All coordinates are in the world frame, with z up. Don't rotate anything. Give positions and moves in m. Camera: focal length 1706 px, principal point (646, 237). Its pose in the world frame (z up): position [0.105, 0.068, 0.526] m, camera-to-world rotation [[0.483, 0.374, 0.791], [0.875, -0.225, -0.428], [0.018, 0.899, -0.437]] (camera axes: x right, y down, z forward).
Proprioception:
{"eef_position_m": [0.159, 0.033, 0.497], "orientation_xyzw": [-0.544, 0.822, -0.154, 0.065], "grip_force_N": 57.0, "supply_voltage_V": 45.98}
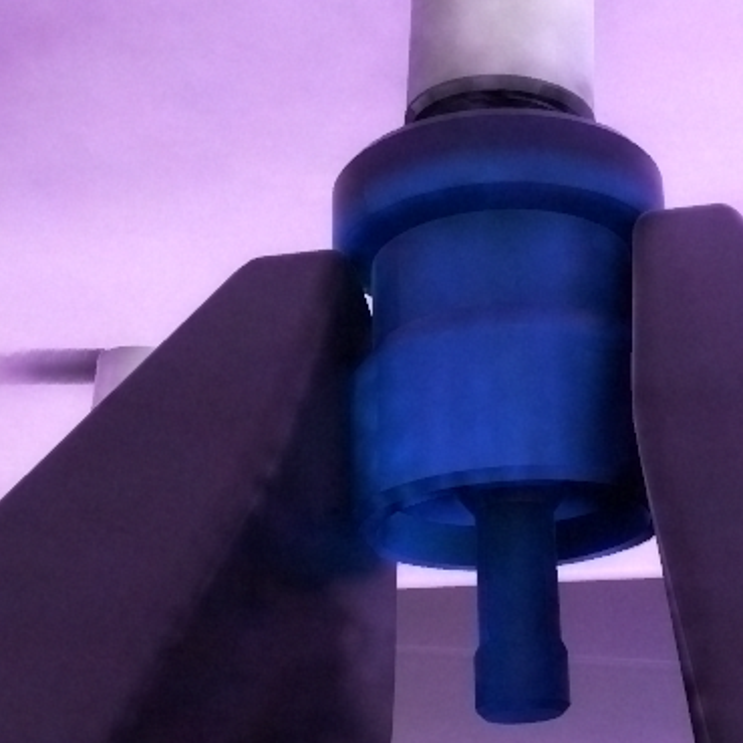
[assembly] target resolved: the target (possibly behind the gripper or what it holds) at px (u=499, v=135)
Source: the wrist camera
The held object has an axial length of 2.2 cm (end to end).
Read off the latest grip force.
57.0 N

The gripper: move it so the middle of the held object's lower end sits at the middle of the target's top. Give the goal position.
[0.161, 0.032, 0.493]
